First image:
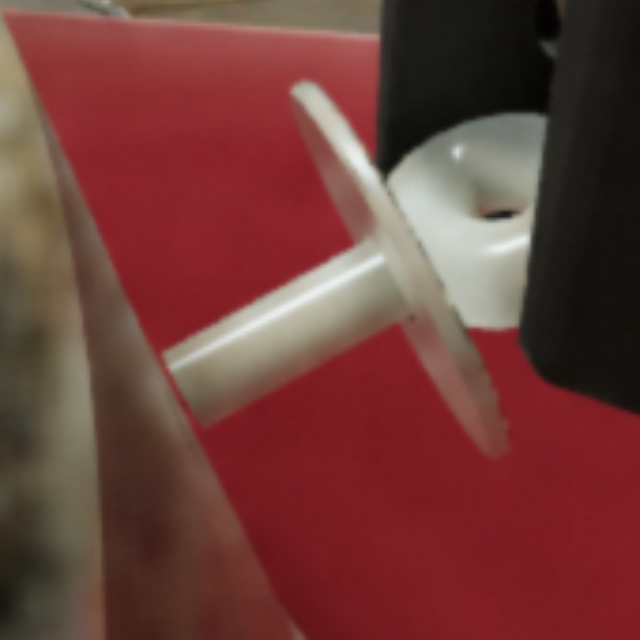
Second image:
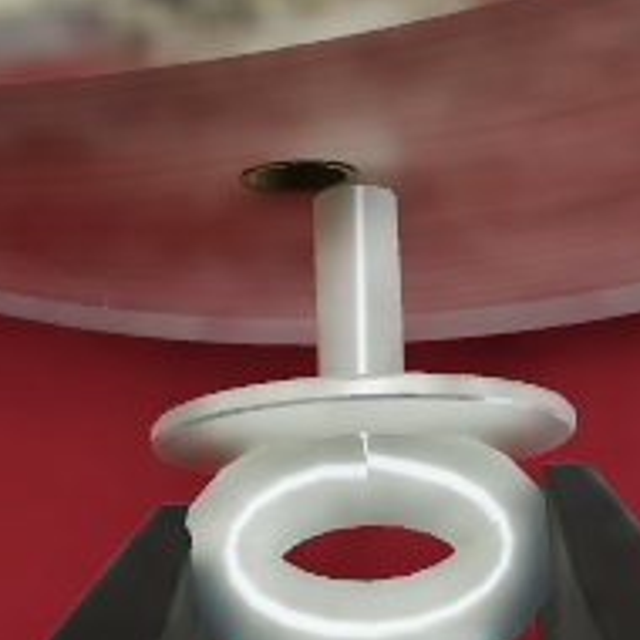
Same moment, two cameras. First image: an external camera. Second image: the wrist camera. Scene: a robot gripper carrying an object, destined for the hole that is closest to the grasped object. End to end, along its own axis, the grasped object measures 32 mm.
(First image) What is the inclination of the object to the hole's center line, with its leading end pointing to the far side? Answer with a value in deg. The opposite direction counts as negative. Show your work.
Leading end at (183, 391)
20 mm back along its center line: (454, 241)
If it were straight, that would be at (462, 263)
The difference has a component of 2.7 px to the near side
At about 2.64 px/mm, that's 2.7 / 2.64 = 1.0 mm
Its back end leans asin(1.0 / 20) = 3° that way, so its leading end points to the far side
Answer: 3

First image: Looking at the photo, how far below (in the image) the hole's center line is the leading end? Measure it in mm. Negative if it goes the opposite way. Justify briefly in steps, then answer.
Leading end at (183, 391), hole at (167, 395)
Gap along the axis ≈ 1.0 mm
Pushed straight in, it lands at (169, 397)
Its miss has a component of 3.0 px toward the bottom of the picture
Scale that way ≈ 15.82 px/mm
Offset = 3.0 / 15.82 = 0.2 mm
Answer: 0.2

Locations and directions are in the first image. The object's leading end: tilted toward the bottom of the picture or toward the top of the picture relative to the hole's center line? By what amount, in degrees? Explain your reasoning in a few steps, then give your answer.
Leading end at (183, 391)
20 mm back along its center line: (454, 241)
If it were straight, that would be at (462, 263)
The difference has a component of 24.0 px toward the top of the picture
At about 15.4 px/mm, that's 24.0 / 15.4 = 1.6 mm
Its back end leans asin(1.6 / 20) = 5° that way, so its leading end points toward the bottom of the picture
Answer: down, 5°

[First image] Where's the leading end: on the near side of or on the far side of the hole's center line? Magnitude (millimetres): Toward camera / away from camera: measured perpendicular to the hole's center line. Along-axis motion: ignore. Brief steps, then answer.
The first image: leading end at (183, 391), hole at (167, 395)
The second image: leading end at (354, 198), hole at (299, 180)
Let g be the gap along the axis, d the offset away from the first image's camera, and s the offset downward in the first image
s ≈ 0.2 mm
In the first image it looks 1.0 mm out along the axis: 1.0 g + 0.02 d = 1.0
In the second image it looks 3.7 mm across the axis (right is positive): 0.9 d - 0.43 s = 3.7
Solving: g = 0.9 mm, d = 4.2 mm
Answer: far side, 4.2 mm
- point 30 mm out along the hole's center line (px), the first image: (600, 197)
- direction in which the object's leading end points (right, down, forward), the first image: [-0.87, 0.48, -0.02]
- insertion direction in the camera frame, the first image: [-0.91, 0.42, -0.07]
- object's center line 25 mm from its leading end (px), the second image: (369, 579)
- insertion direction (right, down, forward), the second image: [-0.06, -0.95, 0.31]
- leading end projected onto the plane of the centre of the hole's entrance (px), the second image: (353, 185)
